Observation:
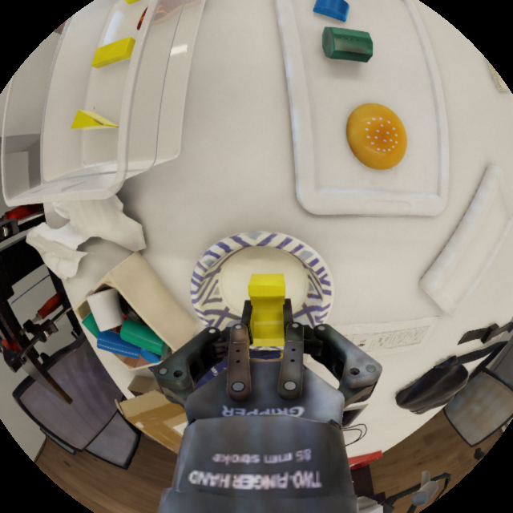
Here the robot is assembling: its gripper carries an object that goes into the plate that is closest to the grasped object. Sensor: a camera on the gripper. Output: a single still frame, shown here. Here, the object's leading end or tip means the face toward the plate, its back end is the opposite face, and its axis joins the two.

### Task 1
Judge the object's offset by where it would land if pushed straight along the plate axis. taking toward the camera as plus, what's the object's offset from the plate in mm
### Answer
+10.6 mm
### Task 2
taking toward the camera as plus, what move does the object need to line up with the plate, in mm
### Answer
-10.6 mm
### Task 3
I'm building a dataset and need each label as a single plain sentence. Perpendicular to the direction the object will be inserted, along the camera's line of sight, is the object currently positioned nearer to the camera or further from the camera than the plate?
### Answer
It is positioned nearer to the camera.
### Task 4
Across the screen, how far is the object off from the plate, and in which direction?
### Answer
7.2 mm to the right
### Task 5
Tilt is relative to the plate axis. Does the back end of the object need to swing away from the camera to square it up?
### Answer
Yes
